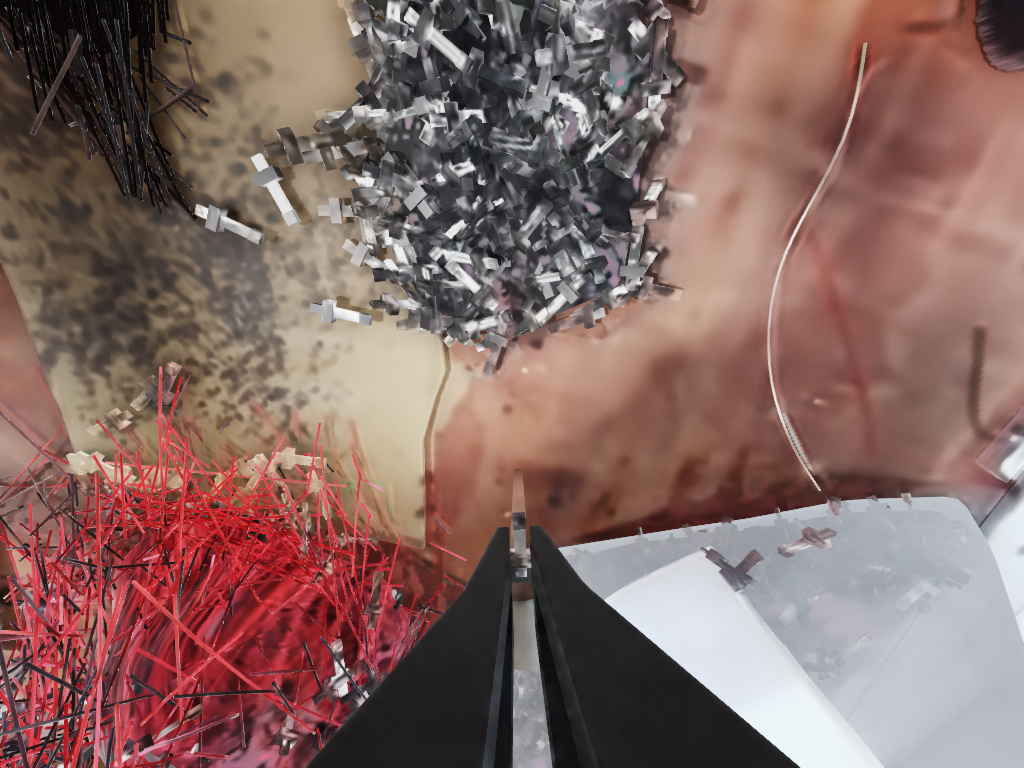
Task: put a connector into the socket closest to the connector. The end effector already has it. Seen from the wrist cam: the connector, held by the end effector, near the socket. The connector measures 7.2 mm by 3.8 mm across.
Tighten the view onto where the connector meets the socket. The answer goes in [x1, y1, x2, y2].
[440, 490, 580, 630]
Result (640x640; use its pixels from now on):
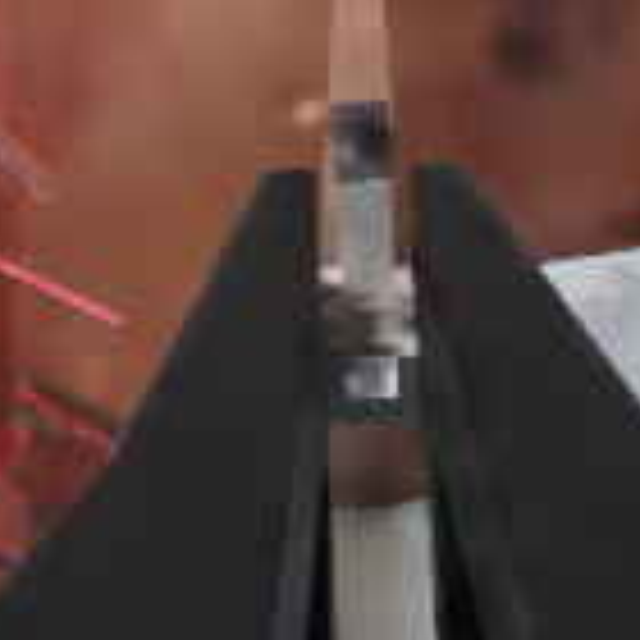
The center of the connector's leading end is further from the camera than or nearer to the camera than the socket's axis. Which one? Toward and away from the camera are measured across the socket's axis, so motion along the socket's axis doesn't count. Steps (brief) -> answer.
Leading end at (371, 389), socket at (363, 387)
Gap along the axis ≈ 2.2 mm
Pushed straight in, it lands at (372, 417)
Its miss has a component of 30.6 px nearer to the camera
Scale that way ≈ 13.29 px/mm
Offset = 30.6 / 13.29 = 2.3 mm
Answer: Nearer
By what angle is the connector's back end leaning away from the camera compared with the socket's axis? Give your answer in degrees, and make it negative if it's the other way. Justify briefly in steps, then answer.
If it were straight, the connector would be seen about 43° from end-on
It's seen about 45° from end-on
Its back end leans 45 - 43 = 2° further from the camera, so its leading end points nearer to the camera
Answer: +2
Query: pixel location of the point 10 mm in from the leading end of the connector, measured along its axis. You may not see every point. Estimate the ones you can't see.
(366, 256)
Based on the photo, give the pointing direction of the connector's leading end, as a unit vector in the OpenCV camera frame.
[0.04, 0.94, 0.34]
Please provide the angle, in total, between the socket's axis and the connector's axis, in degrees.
2
